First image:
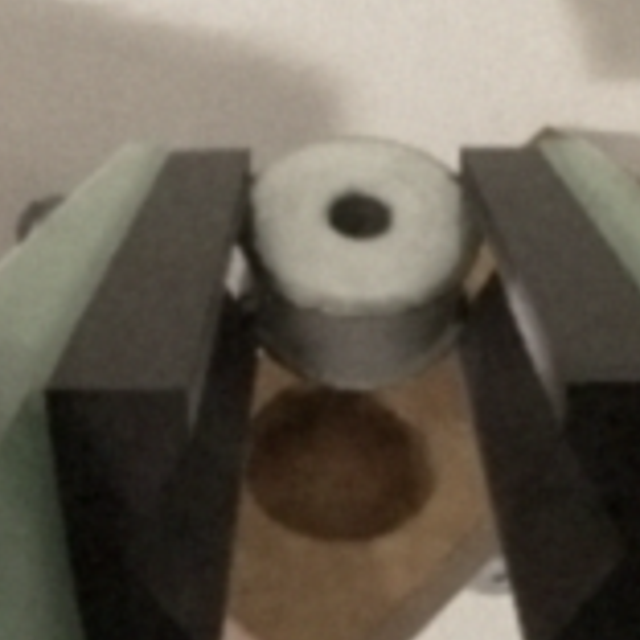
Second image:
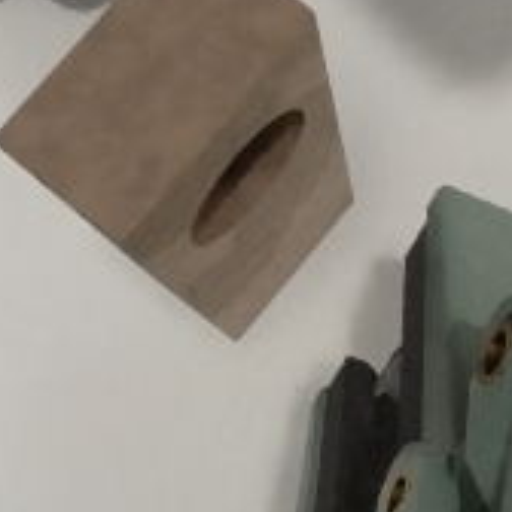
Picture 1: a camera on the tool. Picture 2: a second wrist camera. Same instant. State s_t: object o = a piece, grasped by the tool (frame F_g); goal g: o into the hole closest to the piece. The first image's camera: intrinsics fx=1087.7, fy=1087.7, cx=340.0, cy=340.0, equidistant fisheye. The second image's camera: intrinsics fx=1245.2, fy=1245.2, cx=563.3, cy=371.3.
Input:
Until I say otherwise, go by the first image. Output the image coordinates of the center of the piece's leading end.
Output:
(353, 299)
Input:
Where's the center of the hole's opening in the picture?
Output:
(340, 455)
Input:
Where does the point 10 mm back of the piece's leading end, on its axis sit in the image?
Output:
(358, 227)
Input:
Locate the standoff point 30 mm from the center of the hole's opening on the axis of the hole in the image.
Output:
(350, 288)
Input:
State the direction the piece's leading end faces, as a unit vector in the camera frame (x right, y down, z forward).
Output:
[-0.03, 0.61, 0.79]
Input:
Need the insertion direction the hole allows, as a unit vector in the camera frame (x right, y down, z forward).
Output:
[-0.03, 0.63, 0.78]
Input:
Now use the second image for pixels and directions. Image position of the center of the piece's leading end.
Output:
(419, 329)
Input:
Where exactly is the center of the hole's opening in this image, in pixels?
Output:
(248, 178)
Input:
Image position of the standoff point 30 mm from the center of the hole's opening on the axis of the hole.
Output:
(419, 312)
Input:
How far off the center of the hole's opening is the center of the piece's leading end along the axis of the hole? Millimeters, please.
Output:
32 mm
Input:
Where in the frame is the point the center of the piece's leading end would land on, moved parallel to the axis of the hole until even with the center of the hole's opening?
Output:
(237, 186)
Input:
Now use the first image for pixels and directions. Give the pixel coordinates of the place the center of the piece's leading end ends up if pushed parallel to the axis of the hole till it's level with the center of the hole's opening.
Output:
(342, 475)
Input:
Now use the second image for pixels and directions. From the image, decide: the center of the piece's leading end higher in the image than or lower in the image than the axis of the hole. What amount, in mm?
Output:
lower, 2 mm
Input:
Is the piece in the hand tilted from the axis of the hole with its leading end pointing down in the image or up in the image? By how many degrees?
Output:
up, 1°
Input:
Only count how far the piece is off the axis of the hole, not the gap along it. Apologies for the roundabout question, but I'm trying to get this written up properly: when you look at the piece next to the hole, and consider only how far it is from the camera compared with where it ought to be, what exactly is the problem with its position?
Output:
It's too close to the camera
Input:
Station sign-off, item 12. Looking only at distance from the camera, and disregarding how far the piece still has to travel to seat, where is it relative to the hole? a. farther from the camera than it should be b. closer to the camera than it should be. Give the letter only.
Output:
b
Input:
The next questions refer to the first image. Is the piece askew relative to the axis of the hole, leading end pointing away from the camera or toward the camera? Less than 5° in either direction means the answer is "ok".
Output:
ok
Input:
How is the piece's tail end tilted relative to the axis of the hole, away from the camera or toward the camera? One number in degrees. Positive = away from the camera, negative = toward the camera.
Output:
-1
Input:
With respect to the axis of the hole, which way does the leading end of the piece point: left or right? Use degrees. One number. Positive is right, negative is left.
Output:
0
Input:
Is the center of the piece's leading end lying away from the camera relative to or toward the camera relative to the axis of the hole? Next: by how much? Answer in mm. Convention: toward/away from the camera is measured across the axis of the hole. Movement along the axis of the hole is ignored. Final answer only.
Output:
toward, 3 mm
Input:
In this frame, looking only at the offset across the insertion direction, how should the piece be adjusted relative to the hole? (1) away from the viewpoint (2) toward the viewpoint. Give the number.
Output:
1
